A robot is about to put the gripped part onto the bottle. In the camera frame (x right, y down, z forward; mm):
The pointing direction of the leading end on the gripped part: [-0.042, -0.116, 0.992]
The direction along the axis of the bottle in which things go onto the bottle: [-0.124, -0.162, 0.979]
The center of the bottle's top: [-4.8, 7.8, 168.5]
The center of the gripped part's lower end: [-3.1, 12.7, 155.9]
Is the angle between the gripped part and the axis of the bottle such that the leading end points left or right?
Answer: Right
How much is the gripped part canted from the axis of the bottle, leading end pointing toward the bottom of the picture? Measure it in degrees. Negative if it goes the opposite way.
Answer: 3
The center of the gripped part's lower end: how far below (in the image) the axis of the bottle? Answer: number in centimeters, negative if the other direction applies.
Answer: 0.29
